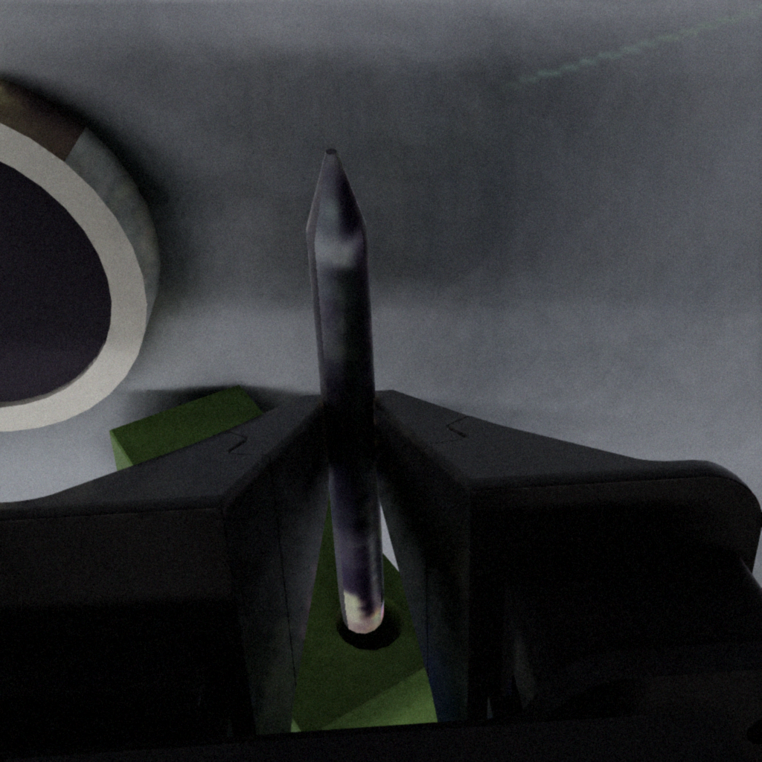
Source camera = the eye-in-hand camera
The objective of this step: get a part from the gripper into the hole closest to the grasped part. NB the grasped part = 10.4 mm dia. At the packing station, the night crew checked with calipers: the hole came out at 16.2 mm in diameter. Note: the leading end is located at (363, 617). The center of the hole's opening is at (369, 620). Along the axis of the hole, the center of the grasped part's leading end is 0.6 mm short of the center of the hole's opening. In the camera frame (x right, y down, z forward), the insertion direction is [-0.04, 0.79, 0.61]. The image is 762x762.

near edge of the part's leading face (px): (362, 636)
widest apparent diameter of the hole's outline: 68 px
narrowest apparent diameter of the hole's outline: 57 px
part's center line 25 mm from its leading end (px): (359, 558)
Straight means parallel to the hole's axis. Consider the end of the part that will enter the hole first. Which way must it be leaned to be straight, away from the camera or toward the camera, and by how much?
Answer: Toward the camera, 7°
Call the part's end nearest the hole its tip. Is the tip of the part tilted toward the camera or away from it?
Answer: away
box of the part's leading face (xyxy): [342, 599, 383, 636]
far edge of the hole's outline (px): (371, 592)
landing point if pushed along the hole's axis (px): (363, 618)
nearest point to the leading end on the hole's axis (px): (369, 619)
